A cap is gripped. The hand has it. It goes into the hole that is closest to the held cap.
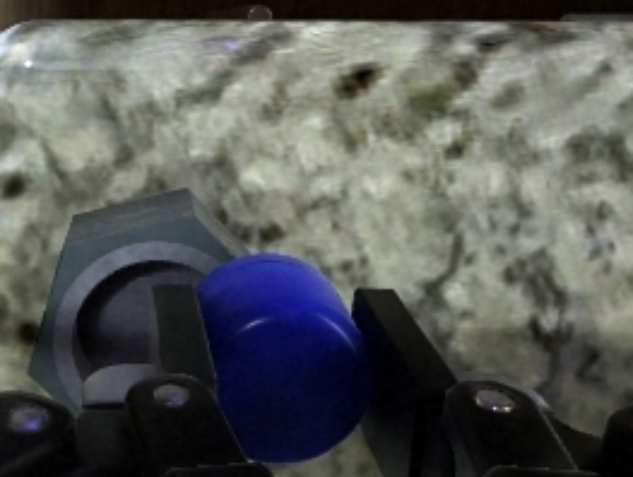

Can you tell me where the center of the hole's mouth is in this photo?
(157, 343)

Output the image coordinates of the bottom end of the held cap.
(262, 330)

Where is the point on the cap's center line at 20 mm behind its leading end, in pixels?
(283, 385)

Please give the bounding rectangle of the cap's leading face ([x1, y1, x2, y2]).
[179, 252, 345, 405]

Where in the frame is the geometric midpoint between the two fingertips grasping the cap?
(266, 333)

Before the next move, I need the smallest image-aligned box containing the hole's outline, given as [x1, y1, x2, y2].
[71, 260, 242, 424]

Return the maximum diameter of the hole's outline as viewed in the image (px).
171 px

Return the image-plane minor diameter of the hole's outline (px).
163 px

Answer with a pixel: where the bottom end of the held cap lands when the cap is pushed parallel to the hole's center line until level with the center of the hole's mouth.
(260, 324)

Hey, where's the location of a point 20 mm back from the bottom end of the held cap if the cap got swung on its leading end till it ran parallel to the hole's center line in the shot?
(279, 371)

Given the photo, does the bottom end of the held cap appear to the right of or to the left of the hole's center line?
Right

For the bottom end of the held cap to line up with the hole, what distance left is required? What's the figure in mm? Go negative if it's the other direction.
19.6

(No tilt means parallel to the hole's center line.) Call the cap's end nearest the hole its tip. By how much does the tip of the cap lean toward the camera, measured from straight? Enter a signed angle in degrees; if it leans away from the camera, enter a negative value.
7°

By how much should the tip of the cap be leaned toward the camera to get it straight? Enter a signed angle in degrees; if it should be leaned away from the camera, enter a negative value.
-7°

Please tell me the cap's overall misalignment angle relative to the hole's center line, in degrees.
7°
